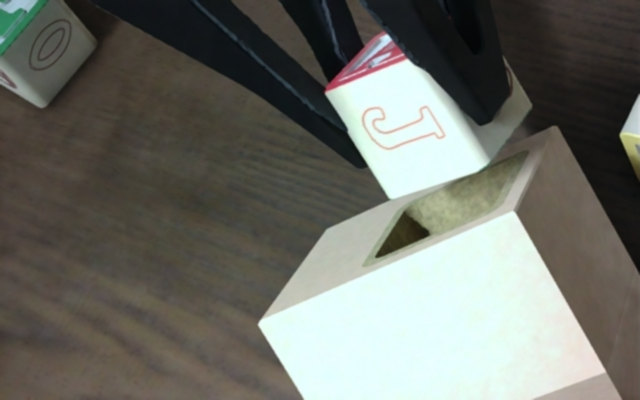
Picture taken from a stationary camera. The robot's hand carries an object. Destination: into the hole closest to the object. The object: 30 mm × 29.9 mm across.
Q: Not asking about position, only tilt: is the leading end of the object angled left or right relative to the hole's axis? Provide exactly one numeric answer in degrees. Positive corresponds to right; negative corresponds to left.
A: 1.6
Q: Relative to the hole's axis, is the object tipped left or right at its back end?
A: left
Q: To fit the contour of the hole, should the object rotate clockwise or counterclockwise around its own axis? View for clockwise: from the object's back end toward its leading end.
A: counterclockwise
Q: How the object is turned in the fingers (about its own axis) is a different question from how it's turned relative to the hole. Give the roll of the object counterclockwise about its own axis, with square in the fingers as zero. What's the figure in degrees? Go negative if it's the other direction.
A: -5.7
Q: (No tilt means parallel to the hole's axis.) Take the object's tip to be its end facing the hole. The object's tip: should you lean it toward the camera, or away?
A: toward
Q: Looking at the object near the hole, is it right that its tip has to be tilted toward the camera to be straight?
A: Yes
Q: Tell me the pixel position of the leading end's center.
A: [461, 152]
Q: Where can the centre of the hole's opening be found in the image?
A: [447, 207]
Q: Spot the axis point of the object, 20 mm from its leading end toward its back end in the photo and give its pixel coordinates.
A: [417, 81]
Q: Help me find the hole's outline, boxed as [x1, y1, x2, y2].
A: [371, 155, 519, 261]
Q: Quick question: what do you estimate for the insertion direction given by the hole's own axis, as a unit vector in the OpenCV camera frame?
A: [0.50, 0.84, 0.20]
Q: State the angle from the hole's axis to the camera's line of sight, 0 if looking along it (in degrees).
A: 75.7
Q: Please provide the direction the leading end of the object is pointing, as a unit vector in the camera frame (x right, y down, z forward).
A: [0.52, 0.81, 0.27]
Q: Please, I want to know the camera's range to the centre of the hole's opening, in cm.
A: 36.5 cm
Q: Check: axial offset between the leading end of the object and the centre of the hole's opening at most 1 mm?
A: no
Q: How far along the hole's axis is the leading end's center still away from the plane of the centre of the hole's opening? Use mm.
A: 9.8 mm
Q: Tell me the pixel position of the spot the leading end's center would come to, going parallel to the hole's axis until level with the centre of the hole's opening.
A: [481, 188]
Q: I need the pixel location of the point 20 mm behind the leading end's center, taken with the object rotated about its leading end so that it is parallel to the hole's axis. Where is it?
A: [419, 79]
